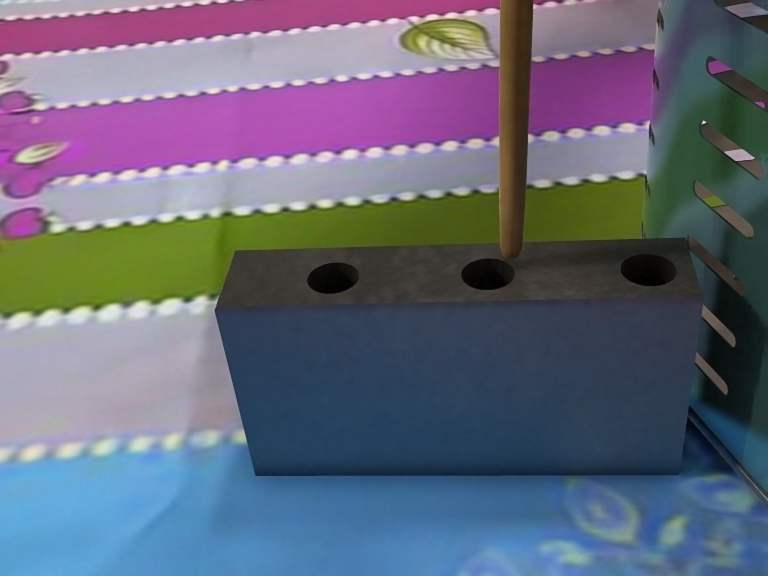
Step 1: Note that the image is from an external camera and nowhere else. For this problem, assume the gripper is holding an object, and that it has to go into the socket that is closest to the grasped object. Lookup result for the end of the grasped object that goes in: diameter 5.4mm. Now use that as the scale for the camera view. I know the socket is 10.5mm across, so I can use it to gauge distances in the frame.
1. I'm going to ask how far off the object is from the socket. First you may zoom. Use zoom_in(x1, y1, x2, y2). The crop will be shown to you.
zoom_in(420, 130, 640, 350)
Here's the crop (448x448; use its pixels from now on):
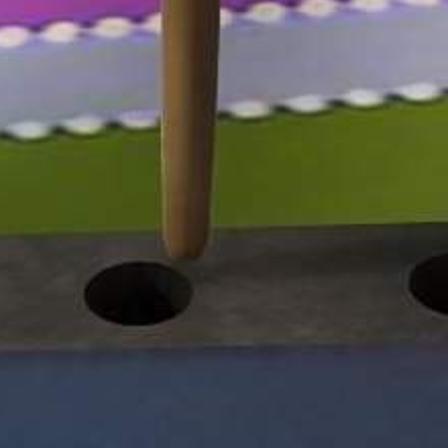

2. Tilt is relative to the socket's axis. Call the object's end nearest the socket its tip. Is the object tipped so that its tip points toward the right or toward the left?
Its tip points toward the left.

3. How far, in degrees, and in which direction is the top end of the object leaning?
2.2° to the right

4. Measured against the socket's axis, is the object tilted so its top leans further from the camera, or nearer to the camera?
further

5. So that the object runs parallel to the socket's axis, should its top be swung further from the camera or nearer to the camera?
nearer

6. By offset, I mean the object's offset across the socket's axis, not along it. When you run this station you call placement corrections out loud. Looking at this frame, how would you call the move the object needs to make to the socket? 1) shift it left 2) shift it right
1

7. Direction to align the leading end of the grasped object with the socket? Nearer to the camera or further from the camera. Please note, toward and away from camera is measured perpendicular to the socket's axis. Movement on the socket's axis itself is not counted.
nearer

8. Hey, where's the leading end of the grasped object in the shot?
[185, 258]

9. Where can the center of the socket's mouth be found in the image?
[138, 293]

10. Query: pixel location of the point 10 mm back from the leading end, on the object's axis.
[188, 167]

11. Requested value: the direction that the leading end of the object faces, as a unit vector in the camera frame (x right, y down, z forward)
[0.04, 0.85, 0.52]

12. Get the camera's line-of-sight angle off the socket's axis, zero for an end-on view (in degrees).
53.6°

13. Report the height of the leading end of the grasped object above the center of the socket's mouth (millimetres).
2 mm

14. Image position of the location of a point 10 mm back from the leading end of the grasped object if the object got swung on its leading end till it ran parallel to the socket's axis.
[184, 172]

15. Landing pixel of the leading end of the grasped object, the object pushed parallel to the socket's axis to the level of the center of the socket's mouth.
[185, 271]
